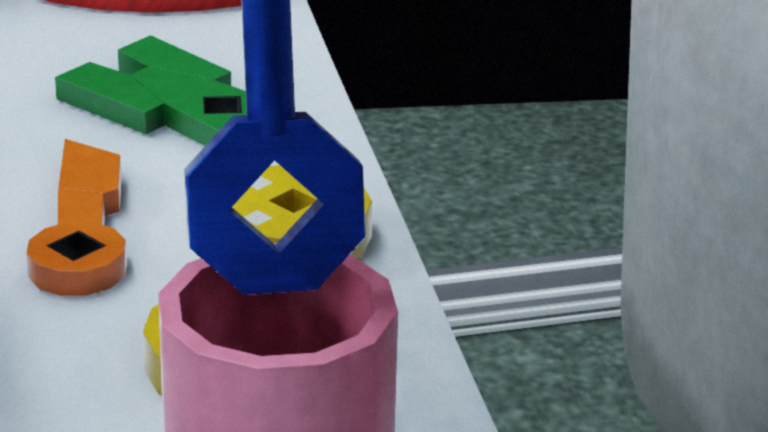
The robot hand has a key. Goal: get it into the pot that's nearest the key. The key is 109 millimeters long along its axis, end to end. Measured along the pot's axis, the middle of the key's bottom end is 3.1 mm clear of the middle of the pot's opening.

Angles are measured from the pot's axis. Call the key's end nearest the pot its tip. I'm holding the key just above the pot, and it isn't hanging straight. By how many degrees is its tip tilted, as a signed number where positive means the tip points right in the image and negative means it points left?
2°
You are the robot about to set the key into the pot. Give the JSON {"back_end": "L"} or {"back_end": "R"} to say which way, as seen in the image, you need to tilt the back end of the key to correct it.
{"back_end": "R"}
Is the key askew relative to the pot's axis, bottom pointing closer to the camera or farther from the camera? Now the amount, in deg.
17° closer
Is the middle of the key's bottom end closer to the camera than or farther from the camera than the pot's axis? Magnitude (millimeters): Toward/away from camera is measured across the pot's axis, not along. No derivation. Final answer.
0.1 mm farther
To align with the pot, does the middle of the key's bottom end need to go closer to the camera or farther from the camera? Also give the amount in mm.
0.1 mm closer
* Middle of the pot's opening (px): [278, 301]
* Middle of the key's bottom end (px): [278, 288]
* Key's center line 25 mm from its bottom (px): [273, 162]
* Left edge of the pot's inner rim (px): [178, 302]
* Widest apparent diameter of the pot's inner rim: 198 px
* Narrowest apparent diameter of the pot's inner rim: 104 px
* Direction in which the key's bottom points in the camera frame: [0.03, 0.98, 0.22]
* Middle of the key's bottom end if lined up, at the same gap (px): [277, 288]
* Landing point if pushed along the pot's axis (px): [278, 301]
